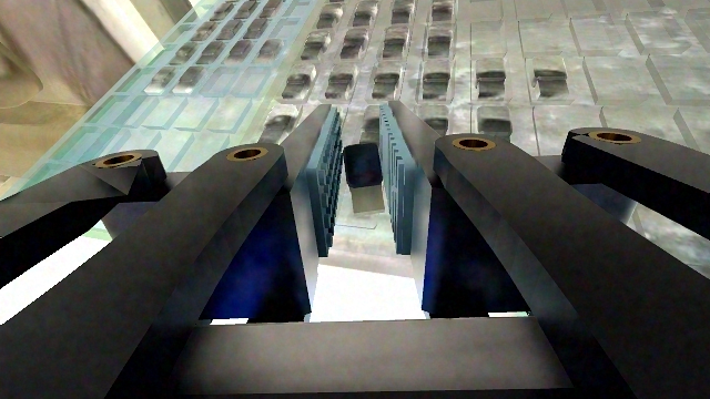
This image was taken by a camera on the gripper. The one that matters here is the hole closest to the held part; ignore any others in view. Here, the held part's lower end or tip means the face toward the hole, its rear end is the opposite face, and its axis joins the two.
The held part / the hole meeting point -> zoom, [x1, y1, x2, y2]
[310, 90, 460, 240]
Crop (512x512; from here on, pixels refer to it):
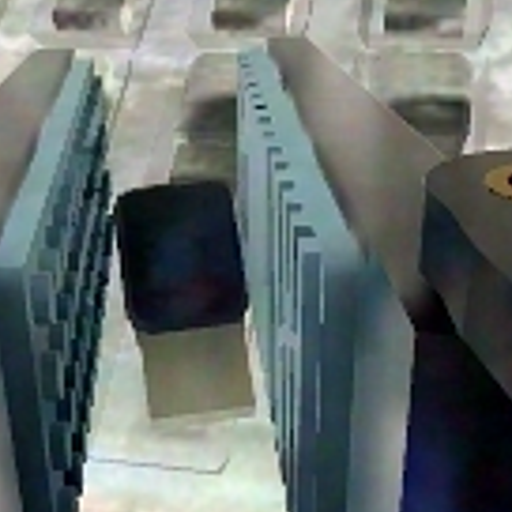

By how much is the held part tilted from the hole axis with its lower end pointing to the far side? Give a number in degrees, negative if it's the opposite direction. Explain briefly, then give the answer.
If it were straight, the held part would be seen about 37° from end-on
It's seen about 22° from end-on
Its rear end leans 37 - 22 = 15° to the near side, so its lower end points to the far side
Answer: 15

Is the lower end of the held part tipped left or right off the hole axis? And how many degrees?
left, 3 degrees

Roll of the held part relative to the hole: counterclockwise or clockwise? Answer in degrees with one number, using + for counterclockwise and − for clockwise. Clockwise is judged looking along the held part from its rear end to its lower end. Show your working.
Across its lower end, its midline runs from (128, 320) to (245, 304)
Matched to the hole, that would run from (128, 304) to (245, 321)
So it's rolled about 17° counterclockwise
Answer: 17

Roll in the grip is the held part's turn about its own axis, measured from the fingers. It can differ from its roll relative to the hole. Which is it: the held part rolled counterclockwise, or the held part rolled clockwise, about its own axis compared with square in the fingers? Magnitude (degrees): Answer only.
counterclockwise, 6 degrees

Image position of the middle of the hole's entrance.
(173, 342)

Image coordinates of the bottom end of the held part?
(186, 312)

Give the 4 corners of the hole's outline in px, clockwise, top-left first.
(128, 234), (268, 242), (226, 471), (66, 453)

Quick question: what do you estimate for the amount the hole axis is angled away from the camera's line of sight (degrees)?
35 degrees

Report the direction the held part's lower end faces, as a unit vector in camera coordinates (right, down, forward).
[0.06, 0.32, 0.95]

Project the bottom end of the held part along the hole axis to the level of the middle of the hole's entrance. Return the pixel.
(193, 340)

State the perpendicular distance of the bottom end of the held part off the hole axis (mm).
2.6 mm
